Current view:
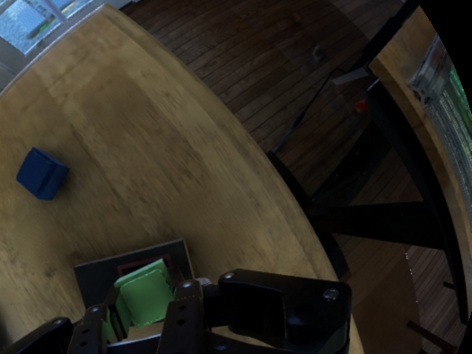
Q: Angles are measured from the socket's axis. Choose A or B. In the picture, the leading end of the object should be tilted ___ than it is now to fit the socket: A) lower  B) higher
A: B
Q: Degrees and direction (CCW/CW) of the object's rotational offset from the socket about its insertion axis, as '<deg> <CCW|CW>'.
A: 11 CCW
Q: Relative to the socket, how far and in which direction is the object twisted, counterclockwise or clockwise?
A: It's twisted 11° counterclockwise.
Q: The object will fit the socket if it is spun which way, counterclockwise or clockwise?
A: clockwise
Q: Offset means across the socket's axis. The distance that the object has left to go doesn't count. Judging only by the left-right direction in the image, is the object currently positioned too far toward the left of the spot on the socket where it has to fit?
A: No
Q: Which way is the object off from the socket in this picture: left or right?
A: right
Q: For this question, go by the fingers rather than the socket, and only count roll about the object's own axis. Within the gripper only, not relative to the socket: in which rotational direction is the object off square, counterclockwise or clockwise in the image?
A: Counterclockwise
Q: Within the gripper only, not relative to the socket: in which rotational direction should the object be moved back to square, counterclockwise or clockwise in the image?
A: Clockwise
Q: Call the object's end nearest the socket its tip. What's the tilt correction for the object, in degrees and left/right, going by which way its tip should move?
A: 8° right
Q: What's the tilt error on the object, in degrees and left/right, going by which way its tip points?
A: 8° left
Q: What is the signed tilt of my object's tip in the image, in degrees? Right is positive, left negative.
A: -8°
